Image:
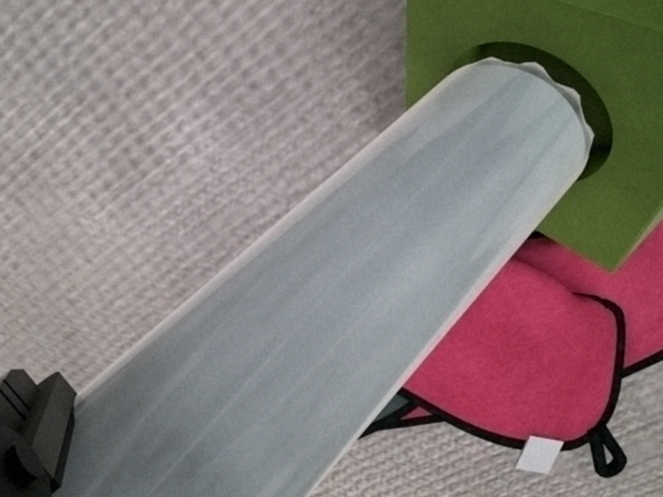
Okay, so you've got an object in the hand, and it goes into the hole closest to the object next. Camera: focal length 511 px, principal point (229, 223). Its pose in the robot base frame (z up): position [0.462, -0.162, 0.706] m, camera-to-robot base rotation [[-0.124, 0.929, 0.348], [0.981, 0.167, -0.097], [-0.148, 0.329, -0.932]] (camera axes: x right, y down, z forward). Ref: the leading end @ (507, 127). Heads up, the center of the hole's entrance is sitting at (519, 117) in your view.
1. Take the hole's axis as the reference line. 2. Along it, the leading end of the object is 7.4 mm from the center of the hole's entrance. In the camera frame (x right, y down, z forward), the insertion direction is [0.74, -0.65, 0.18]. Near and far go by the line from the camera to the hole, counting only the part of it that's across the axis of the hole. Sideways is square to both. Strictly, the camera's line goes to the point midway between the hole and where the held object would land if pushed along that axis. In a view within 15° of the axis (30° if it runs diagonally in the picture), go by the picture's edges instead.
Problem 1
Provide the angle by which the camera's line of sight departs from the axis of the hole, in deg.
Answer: 51

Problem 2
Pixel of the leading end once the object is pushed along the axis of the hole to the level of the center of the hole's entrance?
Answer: (523, 112)

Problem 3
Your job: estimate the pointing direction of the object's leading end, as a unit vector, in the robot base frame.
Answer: [-0.51, 0.57, -0.64]

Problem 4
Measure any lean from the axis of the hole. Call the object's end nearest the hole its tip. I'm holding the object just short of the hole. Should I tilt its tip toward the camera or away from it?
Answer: Toward the camera.

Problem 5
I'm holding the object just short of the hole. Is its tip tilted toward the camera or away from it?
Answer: Away from the camera.

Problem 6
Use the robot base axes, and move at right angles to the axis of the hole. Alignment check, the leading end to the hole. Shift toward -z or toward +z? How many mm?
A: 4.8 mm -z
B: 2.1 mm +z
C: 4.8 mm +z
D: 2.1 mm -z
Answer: D

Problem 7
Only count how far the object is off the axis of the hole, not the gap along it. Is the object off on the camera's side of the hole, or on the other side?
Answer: the camera's side

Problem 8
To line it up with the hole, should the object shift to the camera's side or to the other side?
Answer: the other side

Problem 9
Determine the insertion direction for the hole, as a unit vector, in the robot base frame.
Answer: [-0.63, 0.60, -0.49]

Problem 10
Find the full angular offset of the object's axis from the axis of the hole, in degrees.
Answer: 11
